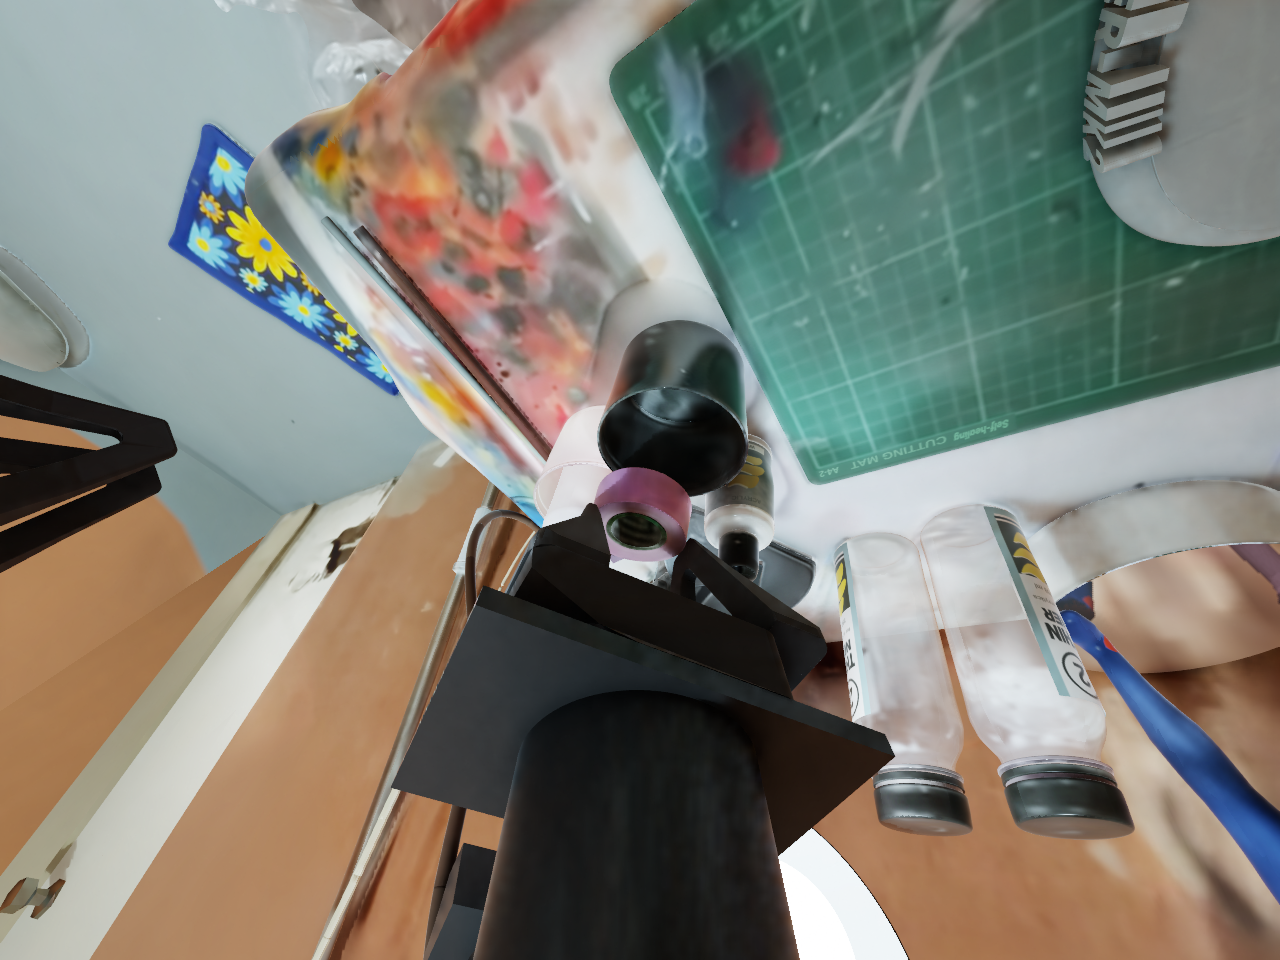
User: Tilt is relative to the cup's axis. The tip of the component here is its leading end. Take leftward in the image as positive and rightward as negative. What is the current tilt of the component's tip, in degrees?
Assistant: -2°
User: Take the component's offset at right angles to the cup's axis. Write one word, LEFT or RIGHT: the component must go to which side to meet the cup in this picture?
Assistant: RIGHT
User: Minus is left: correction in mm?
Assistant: 8 mm
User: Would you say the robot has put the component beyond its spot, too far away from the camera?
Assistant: Yes
